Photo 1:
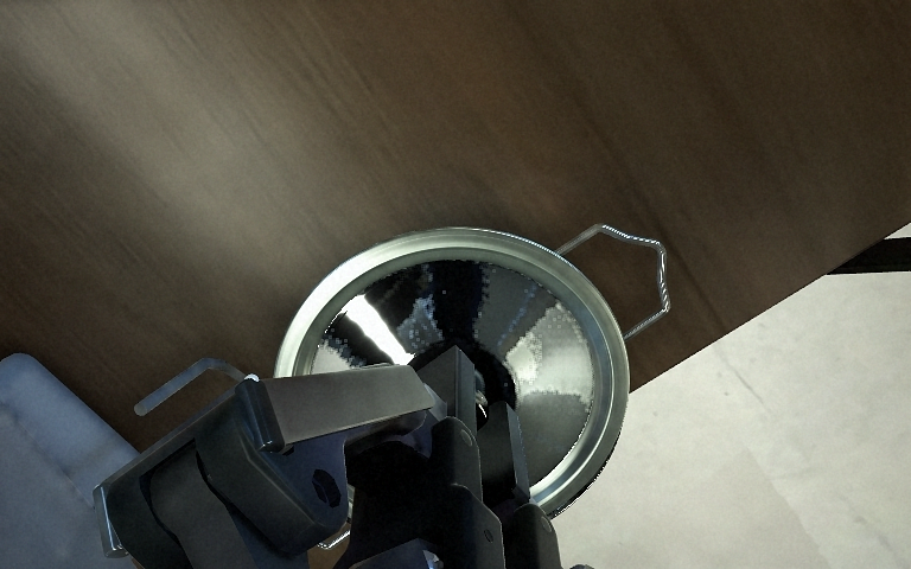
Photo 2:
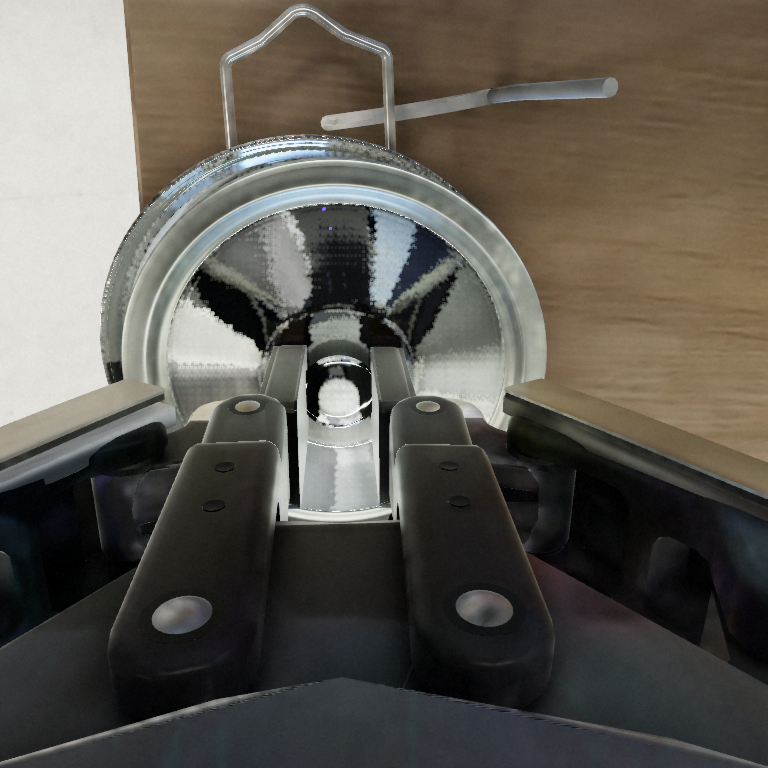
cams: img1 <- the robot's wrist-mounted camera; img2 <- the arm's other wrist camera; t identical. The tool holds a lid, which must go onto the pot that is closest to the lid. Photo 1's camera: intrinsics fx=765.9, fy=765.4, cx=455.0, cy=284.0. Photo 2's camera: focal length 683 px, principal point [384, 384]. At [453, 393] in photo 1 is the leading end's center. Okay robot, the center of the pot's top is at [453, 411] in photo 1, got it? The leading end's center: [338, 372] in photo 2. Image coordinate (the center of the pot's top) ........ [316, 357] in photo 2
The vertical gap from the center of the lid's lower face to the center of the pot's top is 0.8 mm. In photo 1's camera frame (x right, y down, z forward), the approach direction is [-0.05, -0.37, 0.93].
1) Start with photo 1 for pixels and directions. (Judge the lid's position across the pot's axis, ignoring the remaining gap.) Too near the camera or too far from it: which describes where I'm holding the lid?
Too near the camera.
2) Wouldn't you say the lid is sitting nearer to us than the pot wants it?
Yes
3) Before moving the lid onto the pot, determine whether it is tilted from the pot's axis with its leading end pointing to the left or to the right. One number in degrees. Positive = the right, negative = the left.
-1
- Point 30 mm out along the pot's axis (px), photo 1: [460, 474]
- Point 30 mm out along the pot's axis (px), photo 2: [312, 414]
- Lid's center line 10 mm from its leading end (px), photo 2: [338, 391]
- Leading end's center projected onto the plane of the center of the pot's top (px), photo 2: [338, 371]
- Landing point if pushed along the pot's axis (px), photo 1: [453, 391]
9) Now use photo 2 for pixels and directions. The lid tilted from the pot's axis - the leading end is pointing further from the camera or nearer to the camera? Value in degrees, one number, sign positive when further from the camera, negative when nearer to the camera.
-1
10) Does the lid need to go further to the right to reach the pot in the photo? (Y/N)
N
